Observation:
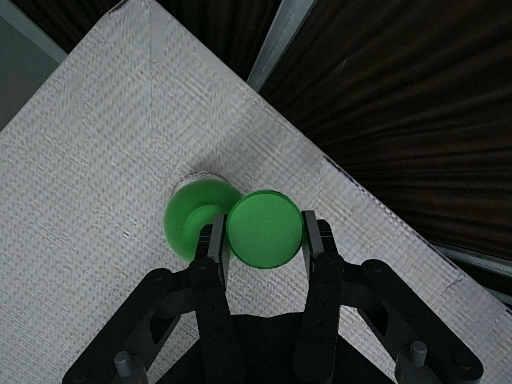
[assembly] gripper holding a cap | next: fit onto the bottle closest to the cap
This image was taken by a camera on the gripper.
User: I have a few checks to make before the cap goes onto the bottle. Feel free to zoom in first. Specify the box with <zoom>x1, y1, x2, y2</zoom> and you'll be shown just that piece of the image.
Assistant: <zoom>150, 110, 370, 330</zoom>
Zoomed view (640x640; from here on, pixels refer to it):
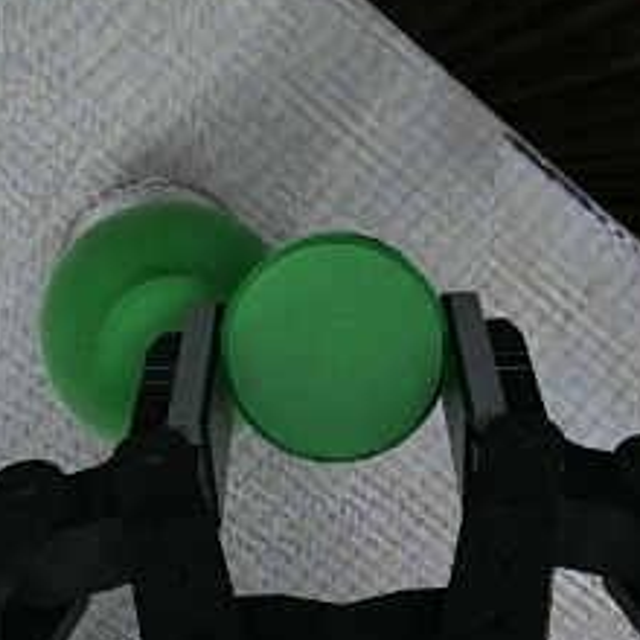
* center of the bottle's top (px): (175, 356)
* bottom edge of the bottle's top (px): (175, 436)
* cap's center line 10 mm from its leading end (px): (334, 344)
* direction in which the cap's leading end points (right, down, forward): [0.02, -0.05, 1.00]
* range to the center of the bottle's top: 23.8 cm
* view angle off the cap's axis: 8°
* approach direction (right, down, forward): [-0.14, -0.04, 0.99]
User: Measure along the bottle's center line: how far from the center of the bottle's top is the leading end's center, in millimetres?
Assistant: Hard to tell from nearly end-on: probably 16 to 41 mm. A look from the side would help.
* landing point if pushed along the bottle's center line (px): (314, 321)
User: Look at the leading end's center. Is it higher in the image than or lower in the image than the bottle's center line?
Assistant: higher
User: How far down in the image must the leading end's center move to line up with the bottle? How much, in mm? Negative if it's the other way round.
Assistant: +6.6
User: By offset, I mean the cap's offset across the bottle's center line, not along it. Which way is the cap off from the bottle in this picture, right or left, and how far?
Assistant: Right, 29.1 mm
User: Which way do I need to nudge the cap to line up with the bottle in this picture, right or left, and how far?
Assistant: Left, 29.1 mm
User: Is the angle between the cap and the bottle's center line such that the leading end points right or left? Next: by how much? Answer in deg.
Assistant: 9° right
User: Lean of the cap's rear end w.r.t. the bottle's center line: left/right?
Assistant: left
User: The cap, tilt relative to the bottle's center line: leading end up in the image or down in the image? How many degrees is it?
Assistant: 1° up
